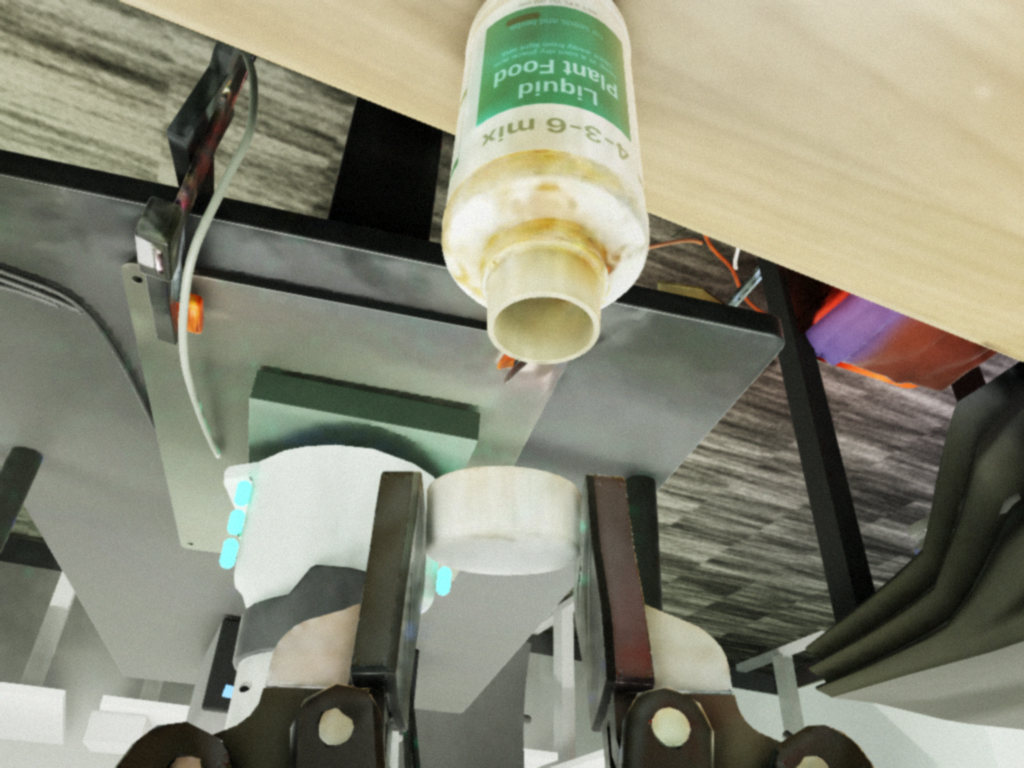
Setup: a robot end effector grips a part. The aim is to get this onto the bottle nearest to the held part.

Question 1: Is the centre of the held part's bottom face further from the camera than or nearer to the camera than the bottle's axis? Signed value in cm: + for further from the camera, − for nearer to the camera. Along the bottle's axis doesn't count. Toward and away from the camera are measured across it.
0.9
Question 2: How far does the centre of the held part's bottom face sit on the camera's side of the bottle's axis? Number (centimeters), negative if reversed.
-0.9
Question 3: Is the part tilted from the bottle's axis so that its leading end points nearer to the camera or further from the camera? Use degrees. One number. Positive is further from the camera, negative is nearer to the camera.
-8
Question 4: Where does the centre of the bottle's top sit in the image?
[543, 331]
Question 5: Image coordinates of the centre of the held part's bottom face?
[503, 493]
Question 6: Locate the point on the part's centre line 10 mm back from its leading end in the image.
[502, 548]
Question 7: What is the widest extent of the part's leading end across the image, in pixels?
153
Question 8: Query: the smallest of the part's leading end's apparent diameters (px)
54
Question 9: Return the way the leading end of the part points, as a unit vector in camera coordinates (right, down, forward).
[0.02, -0.88, 0.47]
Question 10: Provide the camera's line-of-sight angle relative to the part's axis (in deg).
70
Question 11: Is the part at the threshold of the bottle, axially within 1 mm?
No
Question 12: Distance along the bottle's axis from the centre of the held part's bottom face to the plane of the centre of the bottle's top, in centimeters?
2.9 cm
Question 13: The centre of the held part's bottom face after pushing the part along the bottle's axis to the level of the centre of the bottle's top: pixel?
[509, 360]
